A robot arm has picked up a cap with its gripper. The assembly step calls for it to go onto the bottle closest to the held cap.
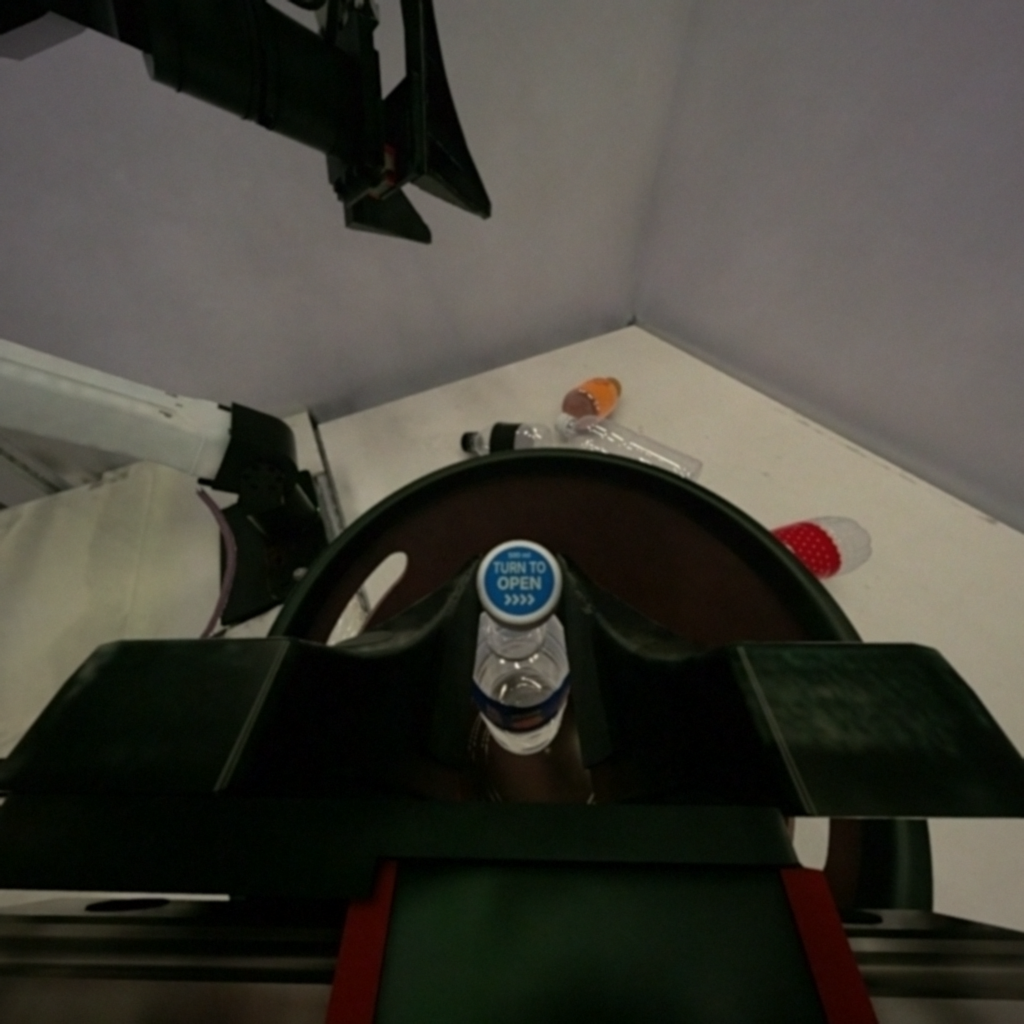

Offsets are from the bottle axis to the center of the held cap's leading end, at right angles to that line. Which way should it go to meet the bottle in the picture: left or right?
Left
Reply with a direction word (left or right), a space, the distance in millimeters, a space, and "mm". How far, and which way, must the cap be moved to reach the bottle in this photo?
left 3.7 mm
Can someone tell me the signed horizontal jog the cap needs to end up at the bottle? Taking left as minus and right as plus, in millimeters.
-3.7 mm
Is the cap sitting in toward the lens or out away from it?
in
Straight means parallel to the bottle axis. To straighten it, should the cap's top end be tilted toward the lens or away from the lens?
Away from the lens, 14.4 degrees.
